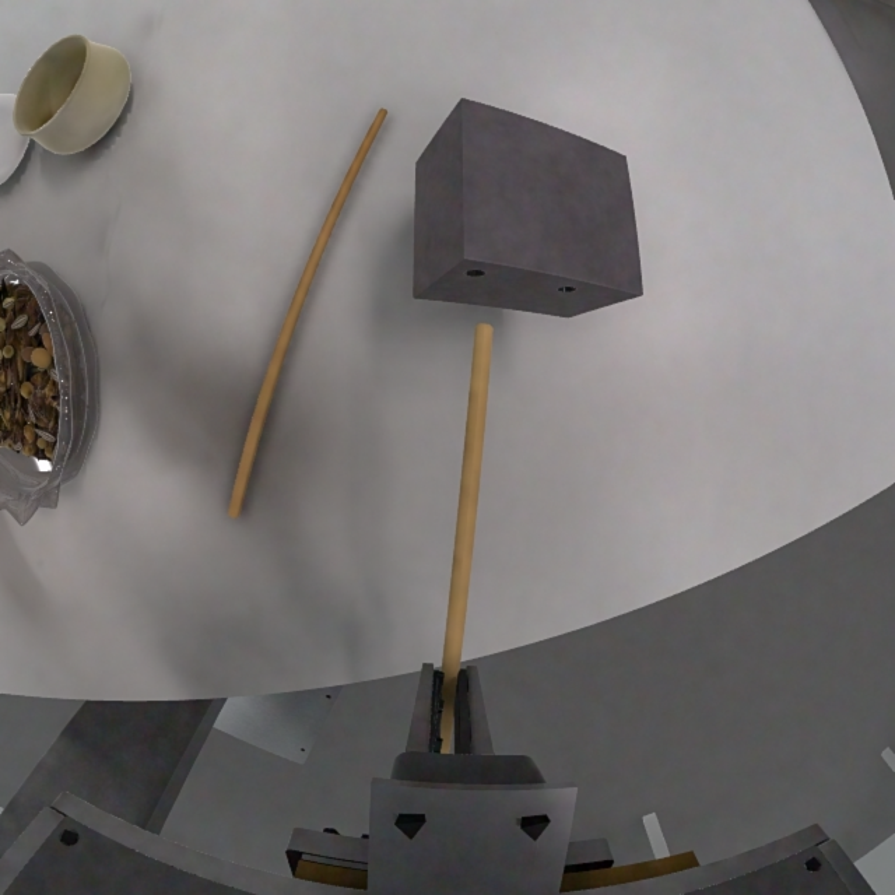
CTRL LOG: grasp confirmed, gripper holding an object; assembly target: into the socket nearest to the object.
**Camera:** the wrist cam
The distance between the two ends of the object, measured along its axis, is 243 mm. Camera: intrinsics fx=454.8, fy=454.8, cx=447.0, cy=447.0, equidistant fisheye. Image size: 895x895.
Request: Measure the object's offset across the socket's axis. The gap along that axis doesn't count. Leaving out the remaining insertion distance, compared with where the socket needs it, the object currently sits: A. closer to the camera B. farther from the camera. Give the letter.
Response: A

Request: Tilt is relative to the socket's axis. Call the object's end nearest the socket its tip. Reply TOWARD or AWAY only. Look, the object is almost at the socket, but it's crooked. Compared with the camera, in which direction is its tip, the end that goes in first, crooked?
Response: TOWARD

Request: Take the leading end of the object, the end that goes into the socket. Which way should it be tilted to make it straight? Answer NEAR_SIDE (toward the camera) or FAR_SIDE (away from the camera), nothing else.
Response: FAR_SIDE

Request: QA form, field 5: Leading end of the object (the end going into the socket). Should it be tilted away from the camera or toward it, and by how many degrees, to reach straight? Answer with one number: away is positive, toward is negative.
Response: 11°

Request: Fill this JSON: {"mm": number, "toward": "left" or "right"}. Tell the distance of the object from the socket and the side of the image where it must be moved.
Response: {"mm": 2.4, "toward": "left"}

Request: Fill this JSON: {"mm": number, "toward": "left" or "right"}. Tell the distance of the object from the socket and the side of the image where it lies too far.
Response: {"mm": 2.4, "toward": "right"}

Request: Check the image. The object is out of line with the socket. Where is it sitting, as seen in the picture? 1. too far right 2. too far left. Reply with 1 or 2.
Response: 1

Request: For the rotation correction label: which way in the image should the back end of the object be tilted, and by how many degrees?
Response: Right, 5°

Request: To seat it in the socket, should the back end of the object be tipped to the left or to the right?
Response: right

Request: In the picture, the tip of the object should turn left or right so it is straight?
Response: left
